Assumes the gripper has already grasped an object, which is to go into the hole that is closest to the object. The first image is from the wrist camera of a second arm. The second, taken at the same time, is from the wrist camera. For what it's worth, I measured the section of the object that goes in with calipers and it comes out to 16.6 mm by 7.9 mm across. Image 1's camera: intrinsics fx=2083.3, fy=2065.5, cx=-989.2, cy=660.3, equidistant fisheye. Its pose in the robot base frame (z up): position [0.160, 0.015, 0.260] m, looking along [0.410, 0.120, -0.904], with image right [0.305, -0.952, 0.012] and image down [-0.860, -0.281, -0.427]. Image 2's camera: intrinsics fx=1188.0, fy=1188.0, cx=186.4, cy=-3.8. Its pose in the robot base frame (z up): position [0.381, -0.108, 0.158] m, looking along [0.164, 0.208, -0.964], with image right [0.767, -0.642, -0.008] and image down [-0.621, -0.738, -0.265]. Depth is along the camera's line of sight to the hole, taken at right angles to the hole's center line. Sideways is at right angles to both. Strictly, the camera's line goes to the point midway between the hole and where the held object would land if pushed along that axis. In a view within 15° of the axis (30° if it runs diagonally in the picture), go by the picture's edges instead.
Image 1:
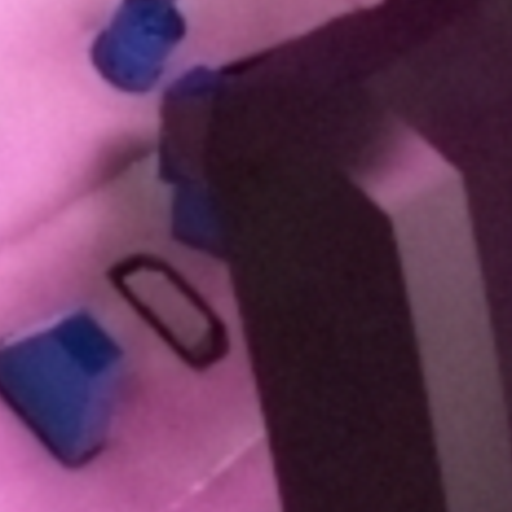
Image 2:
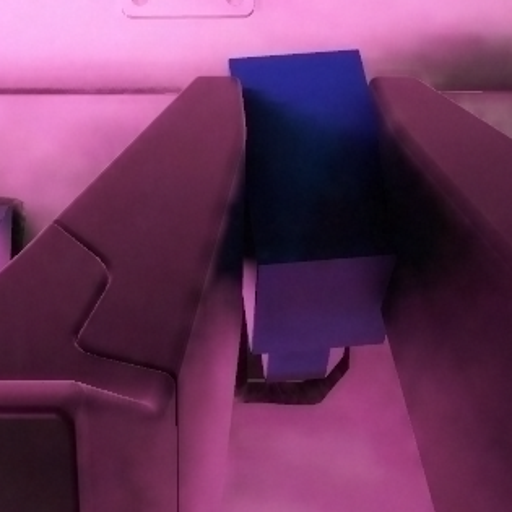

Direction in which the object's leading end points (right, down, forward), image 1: [0.23, 0.73, 0.64]
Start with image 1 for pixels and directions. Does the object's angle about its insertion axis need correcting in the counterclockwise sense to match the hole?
No.
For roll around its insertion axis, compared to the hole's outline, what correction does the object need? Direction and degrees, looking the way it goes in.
Clockwise 5°
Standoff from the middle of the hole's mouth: 18.7 mm
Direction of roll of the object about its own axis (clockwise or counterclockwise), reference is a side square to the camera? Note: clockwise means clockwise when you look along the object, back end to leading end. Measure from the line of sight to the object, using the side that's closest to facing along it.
Clockwise
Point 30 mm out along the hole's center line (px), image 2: (311, 294)
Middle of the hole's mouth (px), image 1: (174, 308)
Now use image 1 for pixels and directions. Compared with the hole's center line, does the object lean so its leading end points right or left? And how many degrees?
26° right
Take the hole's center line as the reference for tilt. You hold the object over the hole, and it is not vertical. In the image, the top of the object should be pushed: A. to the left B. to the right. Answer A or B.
B
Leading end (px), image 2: (293, 301)
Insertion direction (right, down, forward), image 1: [-0.01, 0.43, 0.90]
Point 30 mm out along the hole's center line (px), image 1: (257, 200)
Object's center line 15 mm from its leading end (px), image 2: (303, 222)
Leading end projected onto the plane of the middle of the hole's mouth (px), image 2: (280, 304)
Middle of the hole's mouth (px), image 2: (287, 300)
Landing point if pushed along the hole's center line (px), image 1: (173, 312)
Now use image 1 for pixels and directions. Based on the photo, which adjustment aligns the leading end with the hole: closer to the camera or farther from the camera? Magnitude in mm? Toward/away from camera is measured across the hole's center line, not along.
0.9 mm farther
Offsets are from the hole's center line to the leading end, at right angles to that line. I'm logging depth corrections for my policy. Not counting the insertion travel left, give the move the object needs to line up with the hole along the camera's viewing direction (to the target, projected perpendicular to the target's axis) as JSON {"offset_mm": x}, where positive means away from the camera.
{"offset_mm": 0.9}
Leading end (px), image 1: (224, 246)
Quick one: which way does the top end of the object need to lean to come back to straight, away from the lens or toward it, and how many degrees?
Toward the lens, 5°
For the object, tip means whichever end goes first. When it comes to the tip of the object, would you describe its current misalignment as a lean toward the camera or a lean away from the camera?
Toward
